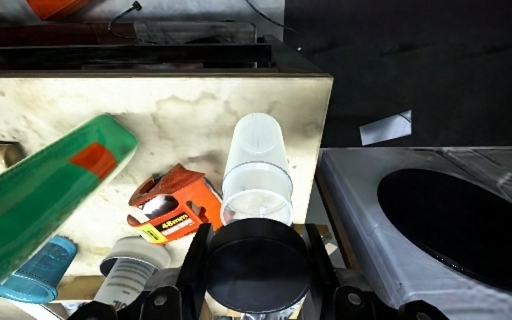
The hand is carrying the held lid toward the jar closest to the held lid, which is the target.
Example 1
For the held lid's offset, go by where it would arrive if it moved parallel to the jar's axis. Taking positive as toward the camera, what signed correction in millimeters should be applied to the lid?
+9.5 mm
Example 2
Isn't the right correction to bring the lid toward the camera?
Yes
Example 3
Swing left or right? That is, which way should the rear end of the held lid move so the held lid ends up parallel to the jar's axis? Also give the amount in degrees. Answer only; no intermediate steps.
0°
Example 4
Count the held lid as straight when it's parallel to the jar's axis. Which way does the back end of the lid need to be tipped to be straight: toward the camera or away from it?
The back end needs to be tipped away from the camera.
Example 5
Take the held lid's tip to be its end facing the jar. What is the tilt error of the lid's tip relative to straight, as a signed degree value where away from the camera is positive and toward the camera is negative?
+11°
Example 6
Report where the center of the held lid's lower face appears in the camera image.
[257, 258]
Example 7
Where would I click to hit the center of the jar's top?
[256, 216]
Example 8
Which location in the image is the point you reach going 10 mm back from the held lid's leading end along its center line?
[257, 275]
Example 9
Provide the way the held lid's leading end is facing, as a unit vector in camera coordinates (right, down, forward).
[0.01, -0.38, 0.92]
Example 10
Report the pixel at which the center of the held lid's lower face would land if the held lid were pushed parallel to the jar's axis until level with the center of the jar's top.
[257, 227]
